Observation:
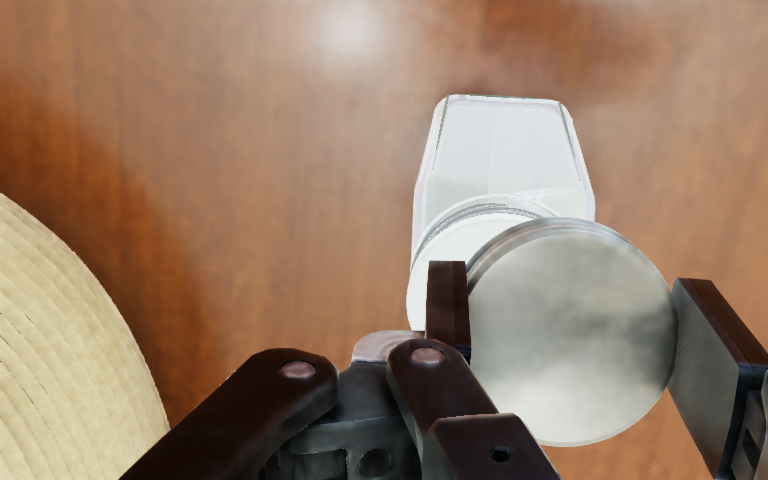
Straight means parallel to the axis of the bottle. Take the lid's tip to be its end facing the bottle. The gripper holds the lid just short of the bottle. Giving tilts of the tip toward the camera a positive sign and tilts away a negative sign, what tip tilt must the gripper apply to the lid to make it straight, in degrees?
+15°
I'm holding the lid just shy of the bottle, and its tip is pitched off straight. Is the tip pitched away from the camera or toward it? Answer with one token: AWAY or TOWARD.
AWAY
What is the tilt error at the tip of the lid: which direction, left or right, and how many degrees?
Left, 7°
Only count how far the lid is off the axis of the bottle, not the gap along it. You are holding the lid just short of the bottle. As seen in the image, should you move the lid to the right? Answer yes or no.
No
